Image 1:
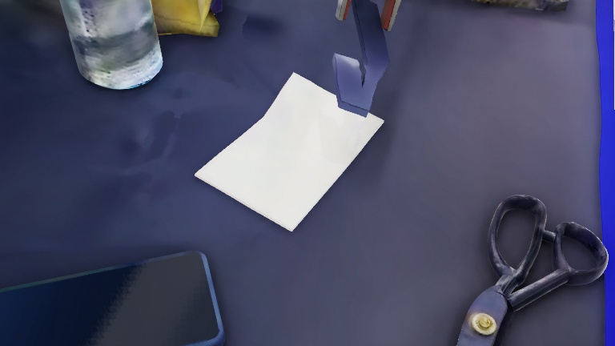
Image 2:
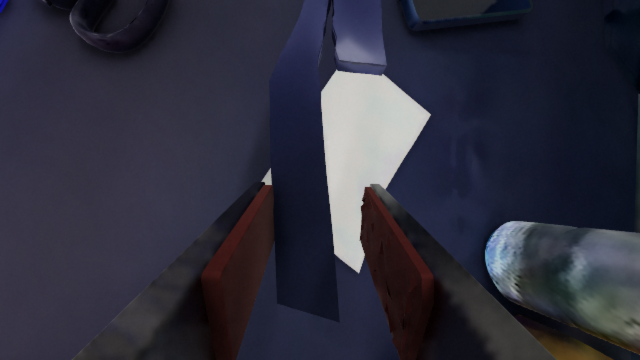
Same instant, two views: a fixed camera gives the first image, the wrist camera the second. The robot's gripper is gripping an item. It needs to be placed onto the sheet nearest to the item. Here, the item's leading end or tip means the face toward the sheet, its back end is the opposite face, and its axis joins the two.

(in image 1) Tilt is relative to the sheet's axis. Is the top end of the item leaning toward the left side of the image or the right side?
Right side
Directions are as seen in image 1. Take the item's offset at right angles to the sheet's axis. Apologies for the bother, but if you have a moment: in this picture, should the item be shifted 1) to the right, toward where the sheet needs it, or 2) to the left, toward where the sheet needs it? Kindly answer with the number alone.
2
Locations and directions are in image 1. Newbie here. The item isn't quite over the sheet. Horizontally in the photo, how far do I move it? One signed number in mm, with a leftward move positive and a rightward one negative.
+50 mm
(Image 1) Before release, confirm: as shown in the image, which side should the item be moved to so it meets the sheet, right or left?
Left
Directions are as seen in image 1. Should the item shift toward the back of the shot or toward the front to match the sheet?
Toward the front
